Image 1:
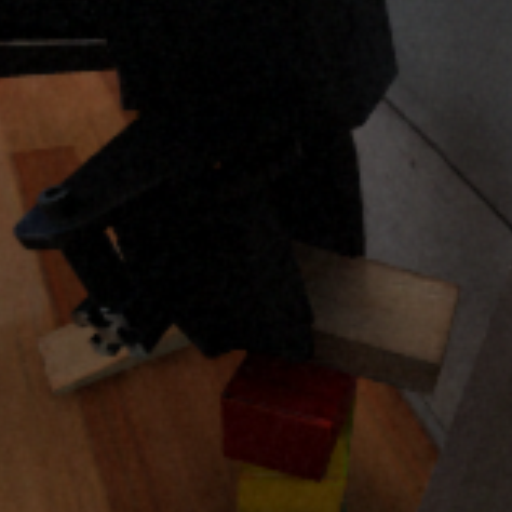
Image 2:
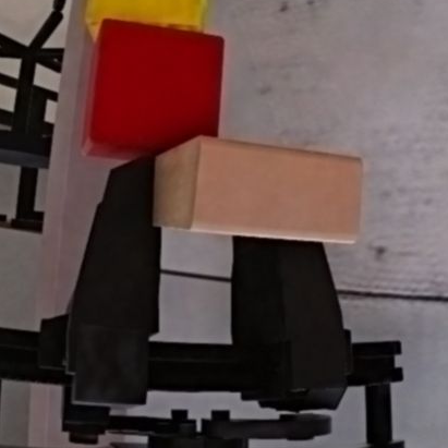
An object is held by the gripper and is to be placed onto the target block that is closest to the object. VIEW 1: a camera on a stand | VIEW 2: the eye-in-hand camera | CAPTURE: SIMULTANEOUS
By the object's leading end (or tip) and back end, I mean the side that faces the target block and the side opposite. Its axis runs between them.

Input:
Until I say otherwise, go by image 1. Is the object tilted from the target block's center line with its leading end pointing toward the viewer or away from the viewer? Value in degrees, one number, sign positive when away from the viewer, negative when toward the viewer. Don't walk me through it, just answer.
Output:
1
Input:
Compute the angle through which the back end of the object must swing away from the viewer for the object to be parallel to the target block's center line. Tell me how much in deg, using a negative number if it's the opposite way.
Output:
1
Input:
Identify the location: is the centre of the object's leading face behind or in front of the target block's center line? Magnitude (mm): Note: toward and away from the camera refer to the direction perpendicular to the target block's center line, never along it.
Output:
Behind, 16 mm
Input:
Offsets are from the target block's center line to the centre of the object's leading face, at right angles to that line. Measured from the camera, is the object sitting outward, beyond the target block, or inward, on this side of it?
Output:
Outward
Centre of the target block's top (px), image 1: [299, 363]
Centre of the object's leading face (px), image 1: [289, 310]
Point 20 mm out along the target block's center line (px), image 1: [304, 313]
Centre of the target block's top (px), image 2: [143, 156]
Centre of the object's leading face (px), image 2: [206, 167]
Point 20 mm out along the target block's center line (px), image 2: [135, 237]
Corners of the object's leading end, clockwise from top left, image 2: [120, 173], [201, 133], [363, 156], [208, 183]
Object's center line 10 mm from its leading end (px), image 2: [202, 210]
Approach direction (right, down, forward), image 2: [0.09, -0.98, 0.18]
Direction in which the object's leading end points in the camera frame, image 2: [0.10, -0.98, 0.18]
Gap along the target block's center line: 2 mm
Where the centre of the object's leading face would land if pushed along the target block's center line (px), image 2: [206, 158]
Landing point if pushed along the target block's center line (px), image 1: [289, 315]
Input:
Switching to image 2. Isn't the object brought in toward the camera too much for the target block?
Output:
Yes
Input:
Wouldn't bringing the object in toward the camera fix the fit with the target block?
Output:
No
